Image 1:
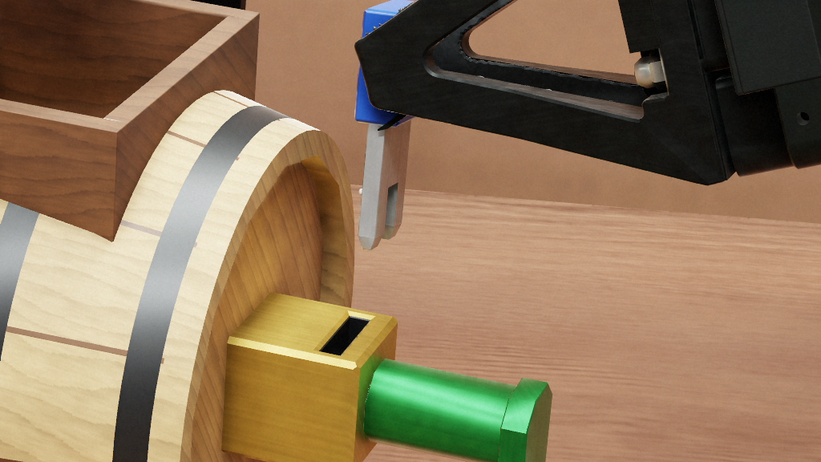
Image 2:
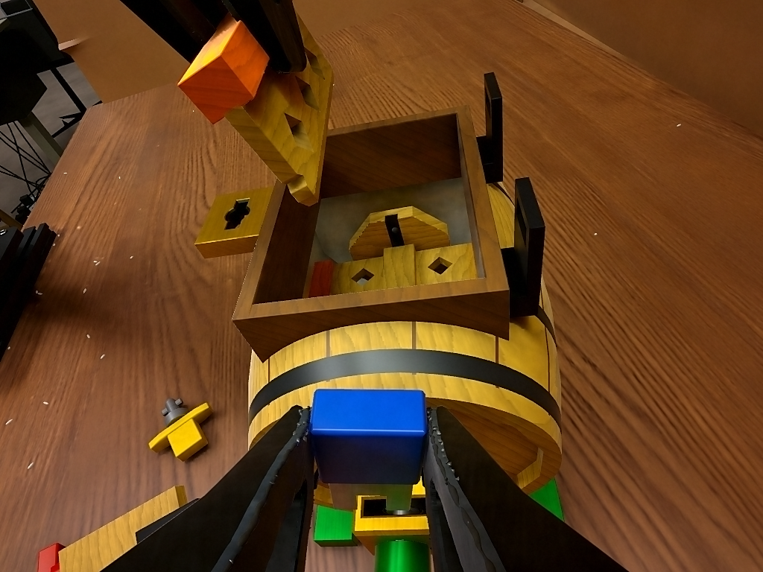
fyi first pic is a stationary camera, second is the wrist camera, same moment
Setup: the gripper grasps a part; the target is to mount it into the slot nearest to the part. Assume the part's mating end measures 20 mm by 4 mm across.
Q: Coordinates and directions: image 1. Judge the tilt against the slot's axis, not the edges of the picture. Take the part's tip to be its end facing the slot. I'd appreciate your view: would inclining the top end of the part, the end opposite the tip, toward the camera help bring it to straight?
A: Yes

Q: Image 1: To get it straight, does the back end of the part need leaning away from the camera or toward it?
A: Toward the camera

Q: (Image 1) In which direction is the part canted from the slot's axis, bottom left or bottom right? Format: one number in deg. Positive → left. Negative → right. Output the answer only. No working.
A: 1.0

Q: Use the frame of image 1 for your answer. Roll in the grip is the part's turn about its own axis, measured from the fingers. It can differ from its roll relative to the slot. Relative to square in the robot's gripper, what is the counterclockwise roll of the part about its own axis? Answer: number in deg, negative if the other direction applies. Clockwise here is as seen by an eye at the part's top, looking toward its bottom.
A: -1.0

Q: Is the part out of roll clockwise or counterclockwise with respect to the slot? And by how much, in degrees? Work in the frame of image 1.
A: counterclockwise, 1.1°

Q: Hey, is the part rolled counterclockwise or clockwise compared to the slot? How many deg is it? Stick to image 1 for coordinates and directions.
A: counterclockwise, 1.1°

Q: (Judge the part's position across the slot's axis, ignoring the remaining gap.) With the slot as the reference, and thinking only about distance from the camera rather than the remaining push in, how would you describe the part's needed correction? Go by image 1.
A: Further from the camera

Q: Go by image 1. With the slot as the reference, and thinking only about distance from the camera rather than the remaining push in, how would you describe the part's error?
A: Closer to the camera than the target

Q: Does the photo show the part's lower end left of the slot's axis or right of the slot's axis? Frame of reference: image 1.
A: right

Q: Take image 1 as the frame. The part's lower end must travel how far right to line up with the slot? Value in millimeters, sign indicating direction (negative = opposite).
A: -6

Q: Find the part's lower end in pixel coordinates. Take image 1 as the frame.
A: (378, 243)

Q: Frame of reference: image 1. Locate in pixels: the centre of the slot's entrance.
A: (344, 333)

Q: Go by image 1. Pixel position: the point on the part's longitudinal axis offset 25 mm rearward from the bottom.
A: (389, 127)

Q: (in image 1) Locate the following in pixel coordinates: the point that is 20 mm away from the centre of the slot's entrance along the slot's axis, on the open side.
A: (350, 248)

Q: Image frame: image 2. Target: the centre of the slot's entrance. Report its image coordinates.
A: (395, 506)

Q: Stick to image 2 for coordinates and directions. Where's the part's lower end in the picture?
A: (372, 506)

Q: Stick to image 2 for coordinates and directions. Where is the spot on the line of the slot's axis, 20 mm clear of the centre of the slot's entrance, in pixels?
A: (382, 484)

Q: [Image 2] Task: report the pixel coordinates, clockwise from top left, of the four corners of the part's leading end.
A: (337, 499), (407, 500), (407, 512), (336, 511)

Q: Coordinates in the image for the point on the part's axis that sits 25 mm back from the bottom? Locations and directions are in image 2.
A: (370, 466)

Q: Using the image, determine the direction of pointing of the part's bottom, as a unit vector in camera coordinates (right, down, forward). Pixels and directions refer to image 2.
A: [0.00, 0.71, 0.71]

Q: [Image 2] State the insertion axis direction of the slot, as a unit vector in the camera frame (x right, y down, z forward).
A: [0.20, 0.66, 0.72]

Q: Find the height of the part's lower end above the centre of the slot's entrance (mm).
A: 23 mm

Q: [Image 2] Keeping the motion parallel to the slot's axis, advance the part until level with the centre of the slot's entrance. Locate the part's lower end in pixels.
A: (388, 530)

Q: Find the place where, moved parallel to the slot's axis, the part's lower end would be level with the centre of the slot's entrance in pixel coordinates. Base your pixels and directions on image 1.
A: (371, 342)

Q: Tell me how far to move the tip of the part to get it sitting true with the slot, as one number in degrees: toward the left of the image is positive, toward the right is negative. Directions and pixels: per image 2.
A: -11.7°
